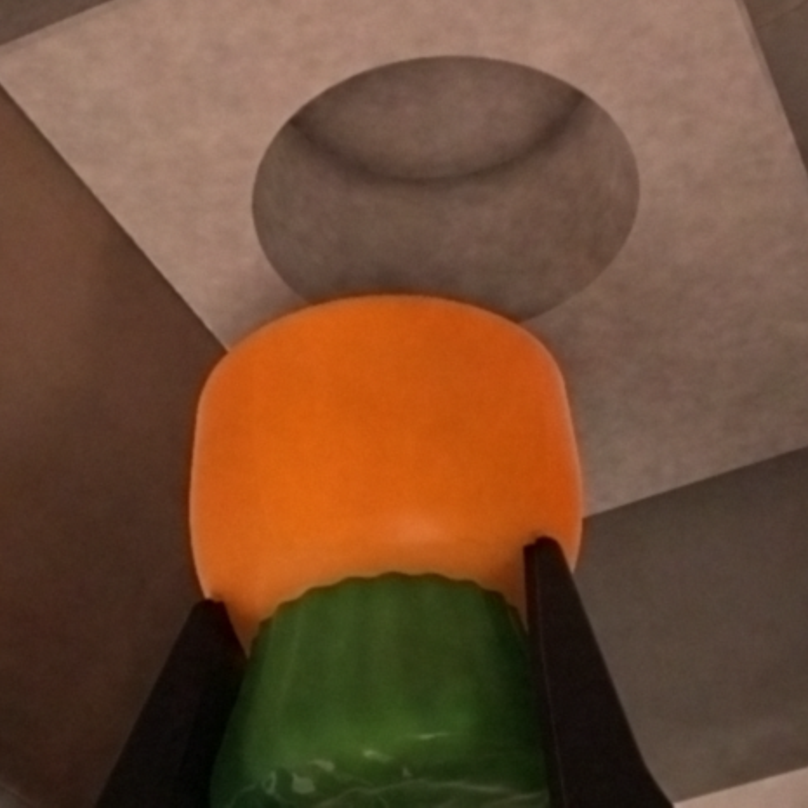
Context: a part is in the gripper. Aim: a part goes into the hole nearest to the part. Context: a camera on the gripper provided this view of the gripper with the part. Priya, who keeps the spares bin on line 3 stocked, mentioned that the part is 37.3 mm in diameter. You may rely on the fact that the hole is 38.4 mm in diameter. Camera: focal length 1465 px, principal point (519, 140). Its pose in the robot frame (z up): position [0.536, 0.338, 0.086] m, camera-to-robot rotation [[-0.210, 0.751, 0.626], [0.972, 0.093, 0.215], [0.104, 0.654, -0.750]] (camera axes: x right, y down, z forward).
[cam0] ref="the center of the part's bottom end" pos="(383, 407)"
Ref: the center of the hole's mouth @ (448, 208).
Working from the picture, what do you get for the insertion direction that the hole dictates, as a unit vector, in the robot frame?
[0.00, 0.00, -1.00]
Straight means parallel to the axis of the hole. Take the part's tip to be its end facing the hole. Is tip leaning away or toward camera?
toward
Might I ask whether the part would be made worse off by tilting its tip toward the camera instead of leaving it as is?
Yes
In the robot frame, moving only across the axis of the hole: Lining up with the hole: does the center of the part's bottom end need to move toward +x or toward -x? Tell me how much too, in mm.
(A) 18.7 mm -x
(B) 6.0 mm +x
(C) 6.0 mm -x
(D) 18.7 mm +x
A
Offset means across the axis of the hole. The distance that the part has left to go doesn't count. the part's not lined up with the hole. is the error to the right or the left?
to the left
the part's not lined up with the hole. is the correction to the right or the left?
to the right
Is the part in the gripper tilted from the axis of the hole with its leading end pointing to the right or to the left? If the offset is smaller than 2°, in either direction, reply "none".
none
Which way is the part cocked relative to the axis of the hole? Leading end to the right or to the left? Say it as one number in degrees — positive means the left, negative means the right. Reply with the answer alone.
1.0
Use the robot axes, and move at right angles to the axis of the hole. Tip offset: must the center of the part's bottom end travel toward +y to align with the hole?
yes
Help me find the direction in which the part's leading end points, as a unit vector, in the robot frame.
[-0.06, -0.03, -1.00]
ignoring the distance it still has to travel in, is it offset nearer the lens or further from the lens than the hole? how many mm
further from the lens, 17.4 mm
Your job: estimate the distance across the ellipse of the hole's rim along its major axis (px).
388
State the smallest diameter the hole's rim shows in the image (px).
280
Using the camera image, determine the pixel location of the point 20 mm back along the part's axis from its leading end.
(395, 588)
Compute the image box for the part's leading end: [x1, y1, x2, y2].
[197, 290, 563, 504]
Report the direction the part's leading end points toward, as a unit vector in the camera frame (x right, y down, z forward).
[-0.12, -0.70, 0.70]
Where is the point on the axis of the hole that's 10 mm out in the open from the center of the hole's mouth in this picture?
(455, 281)
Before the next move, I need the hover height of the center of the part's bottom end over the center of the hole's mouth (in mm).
10.1
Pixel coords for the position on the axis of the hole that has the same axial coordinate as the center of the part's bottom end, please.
(455, 282)
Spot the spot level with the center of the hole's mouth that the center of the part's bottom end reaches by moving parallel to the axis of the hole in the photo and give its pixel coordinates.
(379, 331)
